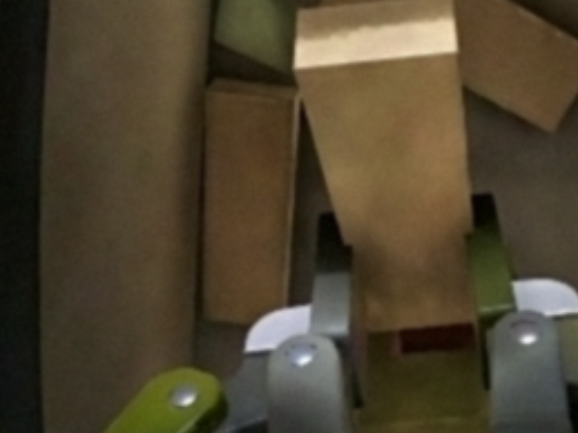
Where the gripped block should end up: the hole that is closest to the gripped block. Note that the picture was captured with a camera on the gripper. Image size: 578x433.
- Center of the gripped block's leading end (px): [423, 301]
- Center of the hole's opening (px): [443, 323]
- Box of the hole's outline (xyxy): [392, 293, 496, 354]
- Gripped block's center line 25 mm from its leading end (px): [411, 232]
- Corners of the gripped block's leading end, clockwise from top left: [368, 280], [476, 270], [481, 322], [369, 333]
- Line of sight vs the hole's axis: 26 degrees
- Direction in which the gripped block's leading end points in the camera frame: [0.08, 0.58, 0.81]
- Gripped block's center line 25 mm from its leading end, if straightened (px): [416, 243]
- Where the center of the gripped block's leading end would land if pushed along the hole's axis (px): [429, 345]
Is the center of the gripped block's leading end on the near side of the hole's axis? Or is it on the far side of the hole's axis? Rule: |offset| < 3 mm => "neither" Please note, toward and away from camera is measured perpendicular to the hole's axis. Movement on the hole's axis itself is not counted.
Near side
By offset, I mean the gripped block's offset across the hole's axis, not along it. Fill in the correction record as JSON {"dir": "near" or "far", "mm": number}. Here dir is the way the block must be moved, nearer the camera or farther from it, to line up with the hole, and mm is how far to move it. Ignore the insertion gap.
{"dir": "far", "mm": 5.9}
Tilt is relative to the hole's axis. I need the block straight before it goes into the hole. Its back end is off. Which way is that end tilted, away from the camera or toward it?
Away from the camera.
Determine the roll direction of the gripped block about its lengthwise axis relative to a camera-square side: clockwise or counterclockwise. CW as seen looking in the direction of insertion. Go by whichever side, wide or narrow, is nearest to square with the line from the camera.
Clockwise
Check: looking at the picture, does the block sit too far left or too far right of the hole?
Too far left
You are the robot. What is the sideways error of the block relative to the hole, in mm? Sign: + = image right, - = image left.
-4.1 mm
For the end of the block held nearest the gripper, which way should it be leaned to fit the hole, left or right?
right
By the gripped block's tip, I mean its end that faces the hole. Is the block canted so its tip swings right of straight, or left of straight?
Right
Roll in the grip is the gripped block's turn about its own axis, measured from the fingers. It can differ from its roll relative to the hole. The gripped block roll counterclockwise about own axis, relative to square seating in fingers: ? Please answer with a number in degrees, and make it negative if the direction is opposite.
-1
